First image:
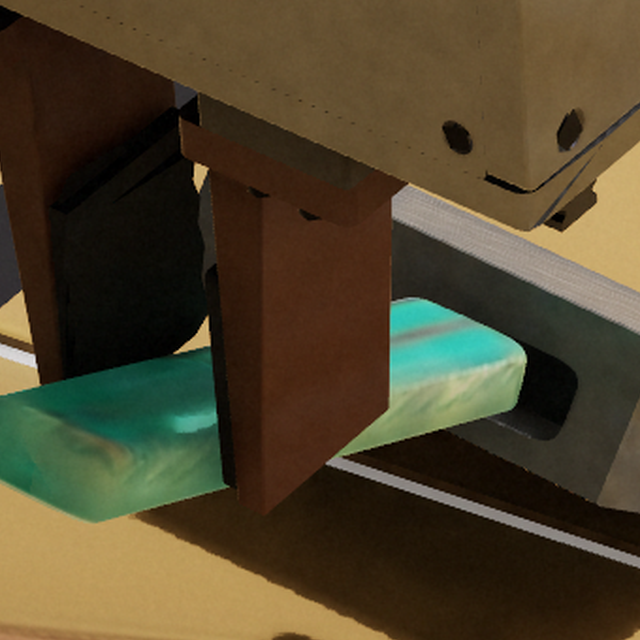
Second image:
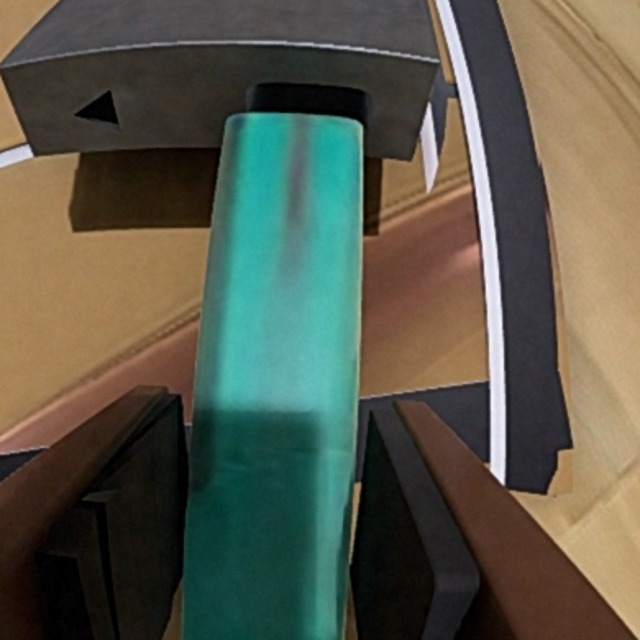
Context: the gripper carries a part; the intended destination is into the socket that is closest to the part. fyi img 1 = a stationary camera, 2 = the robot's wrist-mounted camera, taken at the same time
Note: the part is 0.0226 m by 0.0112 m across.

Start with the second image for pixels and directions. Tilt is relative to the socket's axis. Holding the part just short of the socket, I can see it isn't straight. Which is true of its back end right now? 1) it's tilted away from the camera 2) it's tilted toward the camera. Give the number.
1

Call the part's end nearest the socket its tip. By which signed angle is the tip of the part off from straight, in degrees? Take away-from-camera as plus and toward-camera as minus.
-15°

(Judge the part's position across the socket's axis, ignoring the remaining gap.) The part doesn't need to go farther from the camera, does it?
Yes, it does.

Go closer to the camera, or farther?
Farther.

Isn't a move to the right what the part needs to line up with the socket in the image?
Yes

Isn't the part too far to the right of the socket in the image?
No

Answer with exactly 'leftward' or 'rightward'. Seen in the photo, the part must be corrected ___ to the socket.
rightward
